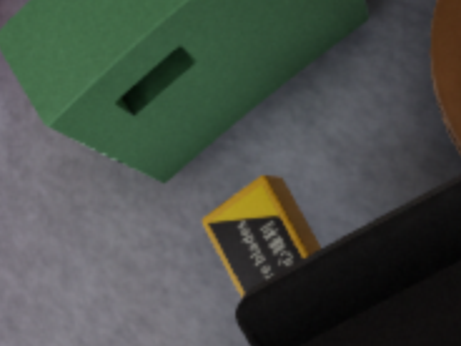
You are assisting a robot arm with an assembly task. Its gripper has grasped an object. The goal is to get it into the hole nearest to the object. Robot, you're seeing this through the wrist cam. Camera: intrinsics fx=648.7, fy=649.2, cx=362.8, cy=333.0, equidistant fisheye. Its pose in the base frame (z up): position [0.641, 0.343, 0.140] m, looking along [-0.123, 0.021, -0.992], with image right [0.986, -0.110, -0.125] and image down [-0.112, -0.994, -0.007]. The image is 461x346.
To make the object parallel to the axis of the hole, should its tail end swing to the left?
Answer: No
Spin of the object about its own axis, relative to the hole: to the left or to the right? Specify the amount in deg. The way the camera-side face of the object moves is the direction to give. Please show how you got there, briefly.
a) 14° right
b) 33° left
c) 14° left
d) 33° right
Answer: Across its leading end, its midline runs from (209,219) to (273,173)
Matched to the hole, that would run from (205,219) to (276,175)
So it's rolled about 14° to the left
=> c
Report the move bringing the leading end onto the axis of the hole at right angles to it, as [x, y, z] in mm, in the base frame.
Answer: [0.8, 0.5, 4.6]
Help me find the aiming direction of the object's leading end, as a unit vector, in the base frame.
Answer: [-0.38, 0.92, 0.06]
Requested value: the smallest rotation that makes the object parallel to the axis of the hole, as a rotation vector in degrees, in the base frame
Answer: [-3, -2, 9]
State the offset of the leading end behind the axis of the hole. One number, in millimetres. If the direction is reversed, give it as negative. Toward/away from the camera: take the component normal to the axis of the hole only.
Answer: 4.7
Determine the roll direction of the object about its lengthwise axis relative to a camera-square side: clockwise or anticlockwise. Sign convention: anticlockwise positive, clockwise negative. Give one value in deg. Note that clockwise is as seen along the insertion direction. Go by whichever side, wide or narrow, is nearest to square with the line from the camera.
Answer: 25
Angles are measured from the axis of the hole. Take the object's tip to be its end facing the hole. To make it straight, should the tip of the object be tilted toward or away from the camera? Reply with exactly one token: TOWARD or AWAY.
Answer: AWAY
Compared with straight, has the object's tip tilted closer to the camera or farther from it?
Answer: Closer to the camera.
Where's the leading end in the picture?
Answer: (240,197)
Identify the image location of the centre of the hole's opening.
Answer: (156,81)
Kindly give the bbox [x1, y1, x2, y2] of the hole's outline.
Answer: [113, 44, 197, 116]
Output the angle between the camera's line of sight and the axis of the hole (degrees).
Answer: 57
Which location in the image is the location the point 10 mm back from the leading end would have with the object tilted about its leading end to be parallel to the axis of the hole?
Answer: (272,239)
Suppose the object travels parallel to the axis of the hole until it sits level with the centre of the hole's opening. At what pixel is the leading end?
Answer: (162,93)
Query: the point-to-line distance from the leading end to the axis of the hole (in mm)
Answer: 4.7
